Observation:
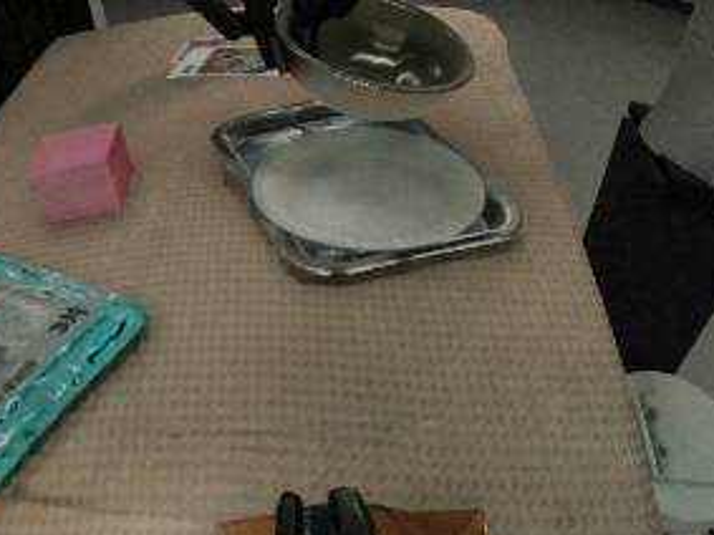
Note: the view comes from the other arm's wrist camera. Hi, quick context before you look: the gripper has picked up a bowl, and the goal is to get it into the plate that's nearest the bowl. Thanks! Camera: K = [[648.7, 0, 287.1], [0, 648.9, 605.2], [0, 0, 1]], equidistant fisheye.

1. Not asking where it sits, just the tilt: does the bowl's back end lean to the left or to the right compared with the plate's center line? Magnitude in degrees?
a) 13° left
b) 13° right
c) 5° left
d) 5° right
b
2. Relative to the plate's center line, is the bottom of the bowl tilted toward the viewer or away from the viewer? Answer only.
away
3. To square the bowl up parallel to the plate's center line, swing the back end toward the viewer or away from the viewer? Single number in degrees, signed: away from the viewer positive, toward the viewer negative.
+10
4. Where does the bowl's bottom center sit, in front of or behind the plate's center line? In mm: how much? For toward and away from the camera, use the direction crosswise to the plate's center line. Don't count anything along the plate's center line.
Can't tell exactly from this view: probably between 2.0 mm in front and 15.0 mm behind. A closer look or another angle would help.
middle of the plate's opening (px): (369, 179)
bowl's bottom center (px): (359, 90)
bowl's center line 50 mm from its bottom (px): (376, 38)
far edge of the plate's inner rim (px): (370, 129)
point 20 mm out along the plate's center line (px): (370, 159)
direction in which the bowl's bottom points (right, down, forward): [-0.15, 0.14, 0.98]
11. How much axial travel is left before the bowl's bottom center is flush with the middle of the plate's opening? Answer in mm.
Can't tell exactly at this size: about 67 to 123 mm. A closer look would settle it.
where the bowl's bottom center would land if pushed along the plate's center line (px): (359, 176)
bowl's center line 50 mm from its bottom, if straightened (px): (359, 31)
